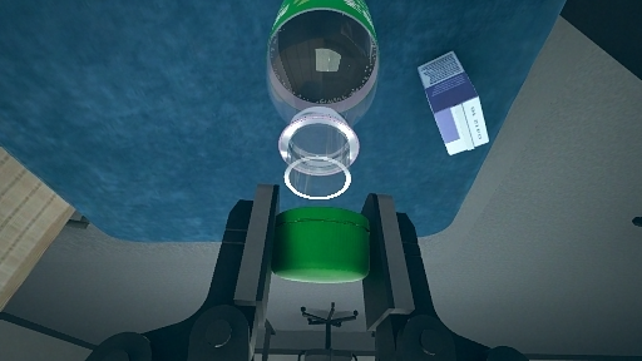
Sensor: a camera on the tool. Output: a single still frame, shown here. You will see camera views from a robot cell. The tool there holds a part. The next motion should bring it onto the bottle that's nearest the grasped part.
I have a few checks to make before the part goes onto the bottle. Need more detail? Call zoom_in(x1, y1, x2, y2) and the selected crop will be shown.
zoom_in(250, 100, 450, 300)
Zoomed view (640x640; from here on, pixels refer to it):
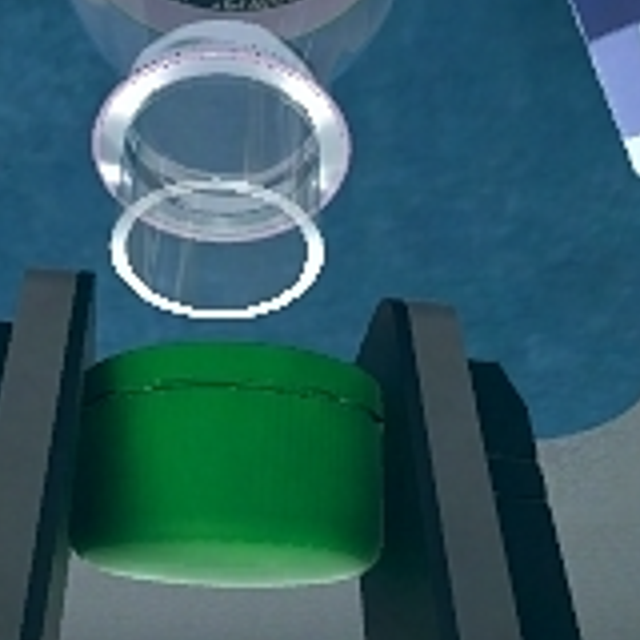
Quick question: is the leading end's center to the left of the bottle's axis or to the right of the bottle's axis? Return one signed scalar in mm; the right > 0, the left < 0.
2.0
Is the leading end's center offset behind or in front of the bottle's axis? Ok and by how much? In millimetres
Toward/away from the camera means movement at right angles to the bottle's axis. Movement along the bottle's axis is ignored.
1.6 mm in front
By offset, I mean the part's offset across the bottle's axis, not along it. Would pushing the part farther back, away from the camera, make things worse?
No
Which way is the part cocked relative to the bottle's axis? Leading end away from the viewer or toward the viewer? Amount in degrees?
15 degrees toward
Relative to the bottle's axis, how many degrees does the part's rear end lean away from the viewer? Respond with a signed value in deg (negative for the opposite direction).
15
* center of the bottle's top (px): [216, 254]
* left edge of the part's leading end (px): [80, 388]
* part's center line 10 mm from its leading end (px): [226, 492]
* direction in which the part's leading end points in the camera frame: [0.03, -0.90, 0.43]
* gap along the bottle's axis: 19.9 mm
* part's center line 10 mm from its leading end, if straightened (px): [227, 483]
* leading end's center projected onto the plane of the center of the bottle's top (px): [234, 246]
